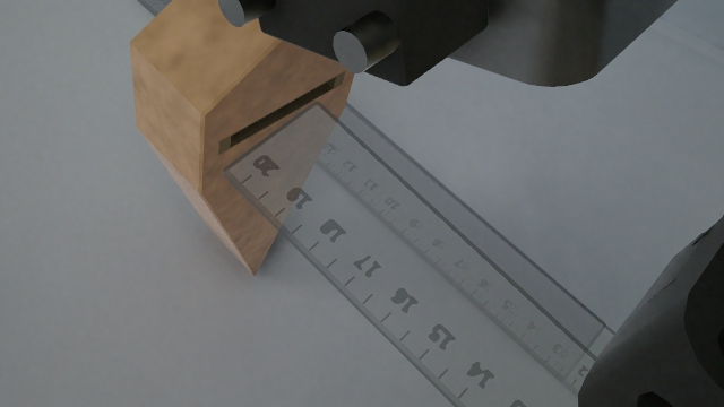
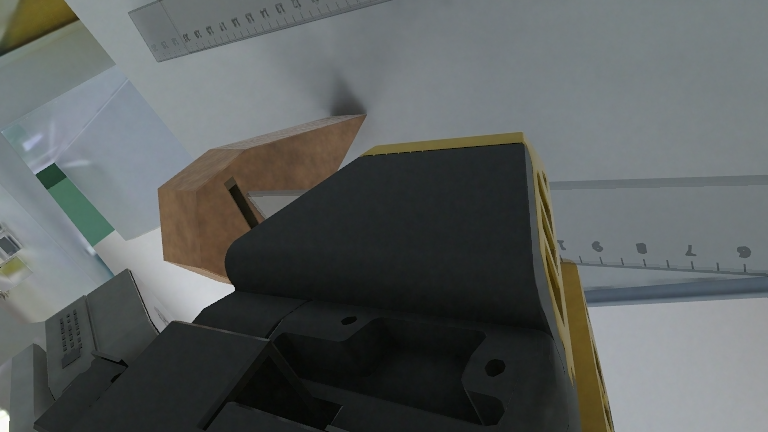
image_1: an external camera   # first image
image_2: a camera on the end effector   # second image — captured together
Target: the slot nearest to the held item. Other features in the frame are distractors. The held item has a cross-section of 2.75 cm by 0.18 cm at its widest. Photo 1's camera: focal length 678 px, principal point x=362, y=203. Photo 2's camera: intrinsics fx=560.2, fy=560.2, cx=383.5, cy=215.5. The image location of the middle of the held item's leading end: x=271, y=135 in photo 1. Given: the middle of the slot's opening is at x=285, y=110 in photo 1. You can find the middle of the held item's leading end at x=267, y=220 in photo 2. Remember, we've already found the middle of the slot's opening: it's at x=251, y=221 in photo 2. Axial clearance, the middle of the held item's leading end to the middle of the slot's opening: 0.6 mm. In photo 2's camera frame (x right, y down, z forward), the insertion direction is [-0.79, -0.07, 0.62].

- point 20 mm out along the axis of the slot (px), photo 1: x=350, y=172
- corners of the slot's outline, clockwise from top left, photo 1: x=231, y=136, x=336, y=76, x=333, y=88, x=229, y=147
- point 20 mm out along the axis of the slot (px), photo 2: x=290, y=225
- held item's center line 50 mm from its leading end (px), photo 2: x=375, y=222
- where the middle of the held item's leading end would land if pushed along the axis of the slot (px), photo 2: x=266, y=220
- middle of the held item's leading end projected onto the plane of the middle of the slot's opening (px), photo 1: x=269, y=133
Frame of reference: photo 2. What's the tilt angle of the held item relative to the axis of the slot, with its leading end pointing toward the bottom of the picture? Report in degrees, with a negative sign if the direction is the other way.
4
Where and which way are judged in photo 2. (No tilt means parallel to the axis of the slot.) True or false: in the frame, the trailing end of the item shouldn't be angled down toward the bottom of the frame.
False
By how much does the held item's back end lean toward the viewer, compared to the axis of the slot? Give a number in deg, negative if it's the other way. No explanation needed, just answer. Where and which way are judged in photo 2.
0
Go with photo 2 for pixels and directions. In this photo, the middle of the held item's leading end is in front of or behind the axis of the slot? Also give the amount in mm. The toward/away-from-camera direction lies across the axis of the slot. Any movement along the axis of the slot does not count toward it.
behind, 6.3 mm
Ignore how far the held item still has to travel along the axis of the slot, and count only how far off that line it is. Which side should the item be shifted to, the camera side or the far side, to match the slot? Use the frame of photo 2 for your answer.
The camera side, 6.3 mm.
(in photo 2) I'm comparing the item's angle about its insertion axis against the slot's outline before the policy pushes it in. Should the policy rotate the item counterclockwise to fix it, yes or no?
No.
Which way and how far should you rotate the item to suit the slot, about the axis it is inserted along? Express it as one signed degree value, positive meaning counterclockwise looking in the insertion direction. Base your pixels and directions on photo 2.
-8°
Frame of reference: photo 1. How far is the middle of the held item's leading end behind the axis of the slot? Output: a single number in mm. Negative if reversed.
2.2
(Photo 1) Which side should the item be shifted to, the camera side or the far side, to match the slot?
The camera side, 2.2 mm.
